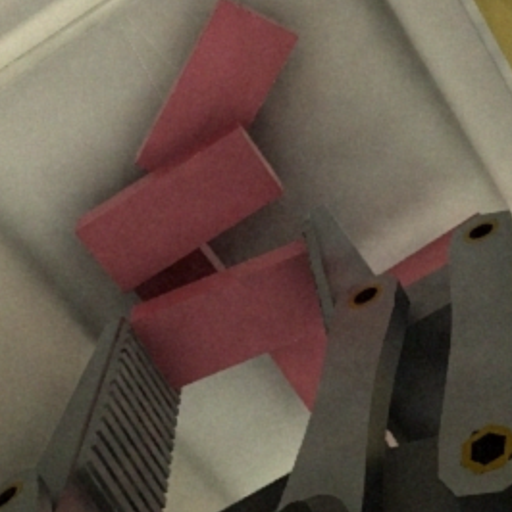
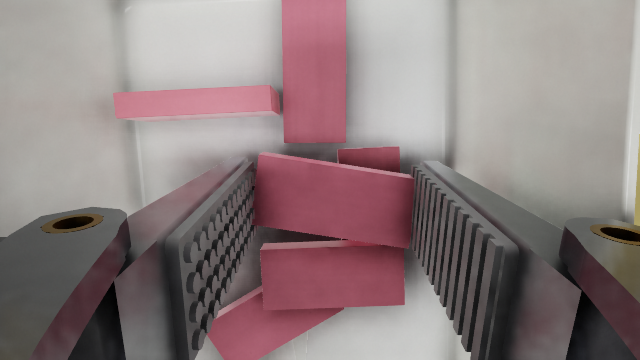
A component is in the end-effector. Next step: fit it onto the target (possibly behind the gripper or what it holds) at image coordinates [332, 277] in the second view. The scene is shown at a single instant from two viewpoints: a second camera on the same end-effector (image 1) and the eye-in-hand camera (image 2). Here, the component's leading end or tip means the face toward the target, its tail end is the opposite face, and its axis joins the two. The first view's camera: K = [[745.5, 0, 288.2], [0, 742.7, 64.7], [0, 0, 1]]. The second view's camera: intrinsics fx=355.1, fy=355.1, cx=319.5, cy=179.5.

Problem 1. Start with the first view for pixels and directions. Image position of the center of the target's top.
[180, 213]
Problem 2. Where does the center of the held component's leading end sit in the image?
[238, 305]
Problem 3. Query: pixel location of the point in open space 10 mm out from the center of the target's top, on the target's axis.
[180, 233]
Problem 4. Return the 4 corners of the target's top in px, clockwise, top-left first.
[72, 232], [238, 126], [285, 193], [124, 295]
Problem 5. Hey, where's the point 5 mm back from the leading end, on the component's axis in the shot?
[238, 316]
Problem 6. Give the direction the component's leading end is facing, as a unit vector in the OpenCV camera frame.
[-0.09, -0.19, 0.98]
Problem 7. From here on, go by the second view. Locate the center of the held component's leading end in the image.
[334, 196]
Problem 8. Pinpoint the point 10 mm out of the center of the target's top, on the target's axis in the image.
[333, 291]
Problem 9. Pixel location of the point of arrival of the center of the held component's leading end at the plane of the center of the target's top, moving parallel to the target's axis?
[334, 194]
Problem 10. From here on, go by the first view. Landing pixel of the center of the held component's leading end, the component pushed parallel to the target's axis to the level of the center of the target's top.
[237, 296]
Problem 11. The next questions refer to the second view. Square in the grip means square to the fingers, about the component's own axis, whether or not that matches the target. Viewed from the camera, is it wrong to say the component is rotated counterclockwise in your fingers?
Yes
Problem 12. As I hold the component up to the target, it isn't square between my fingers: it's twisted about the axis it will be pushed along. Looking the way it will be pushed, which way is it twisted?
Clockwise
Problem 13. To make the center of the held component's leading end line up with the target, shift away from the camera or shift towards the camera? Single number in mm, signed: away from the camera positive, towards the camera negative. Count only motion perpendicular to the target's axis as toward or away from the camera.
26.4
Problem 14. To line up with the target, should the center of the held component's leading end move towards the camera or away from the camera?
away
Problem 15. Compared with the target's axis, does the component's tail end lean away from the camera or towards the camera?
away
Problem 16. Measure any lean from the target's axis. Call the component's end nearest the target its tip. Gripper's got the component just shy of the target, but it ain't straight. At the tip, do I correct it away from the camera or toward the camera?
Away
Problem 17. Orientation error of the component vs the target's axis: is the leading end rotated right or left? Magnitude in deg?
right, 1 degree
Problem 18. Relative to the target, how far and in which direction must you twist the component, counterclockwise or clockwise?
Twist it 11° counterclockwise.
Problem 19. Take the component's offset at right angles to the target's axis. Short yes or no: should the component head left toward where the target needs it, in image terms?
Yes
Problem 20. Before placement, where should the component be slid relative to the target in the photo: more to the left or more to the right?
It should be slid more to the left.
